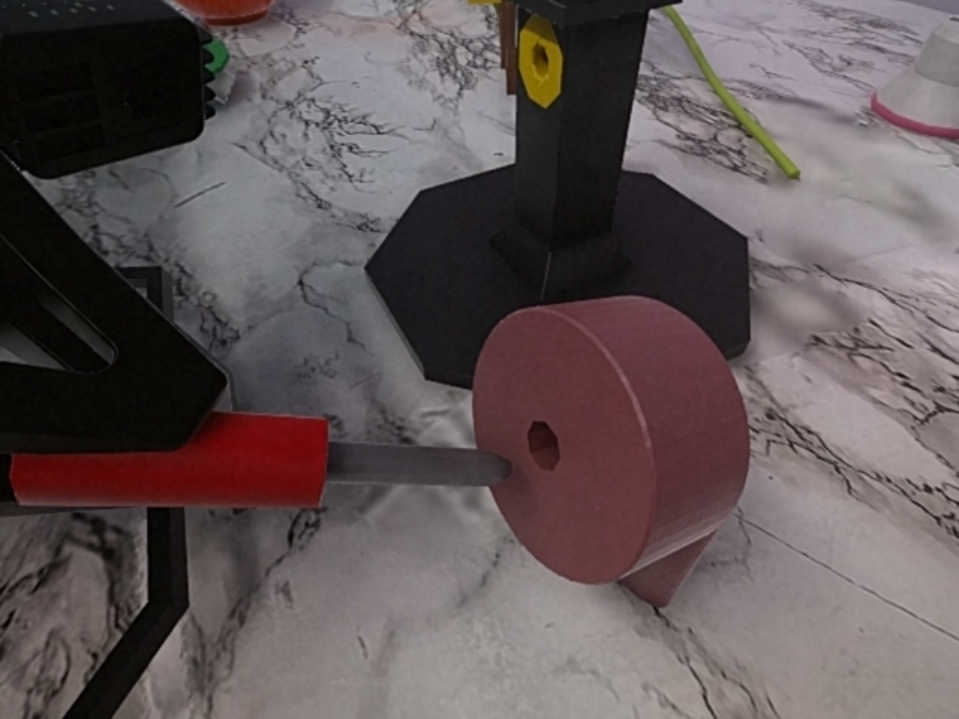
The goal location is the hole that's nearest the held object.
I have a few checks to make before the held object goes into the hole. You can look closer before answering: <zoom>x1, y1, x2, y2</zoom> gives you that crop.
<zoom>380, 310, 660, 590</zoom>
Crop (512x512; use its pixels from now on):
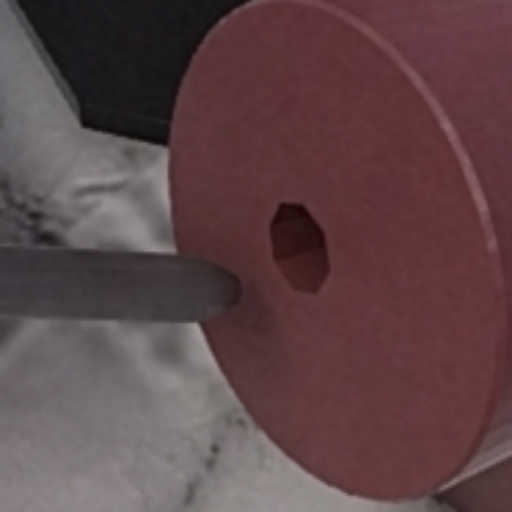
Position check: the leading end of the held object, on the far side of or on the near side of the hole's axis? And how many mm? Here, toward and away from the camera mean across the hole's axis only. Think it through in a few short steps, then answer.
Leading end at (237, 289), hole at (298, 247)
Gap along the axis ≈ 4.6 mm
Pushed straight in, it lands at (271, 279)
Its miss has a component of 35.5 px to the far side
Scale that way ≈ 5.2 px/mm
Offset = 35.5 / 5.2 = 6.8 mm
So: Far side, 6.8 mm
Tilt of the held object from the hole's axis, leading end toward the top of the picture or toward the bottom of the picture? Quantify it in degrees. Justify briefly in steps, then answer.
Leading end at (237, 289)
20 mm back along its center line: (58, 282)
If it were straight, that would be at (71, 340)
The difference has a component of 59.7 px toward the top of the picture
At about 10.1 px/mm, that's 59.7 / 10.1 = 5.9 mm
Its tail end leans asin(5.9 / 20) = 17° that way, so its leading end points toward the bottom of the picture
So: Down, 17°
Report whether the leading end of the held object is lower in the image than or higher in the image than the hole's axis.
Lower
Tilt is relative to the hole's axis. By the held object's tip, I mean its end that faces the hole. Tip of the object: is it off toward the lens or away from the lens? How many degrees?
Toward the lens, 6°
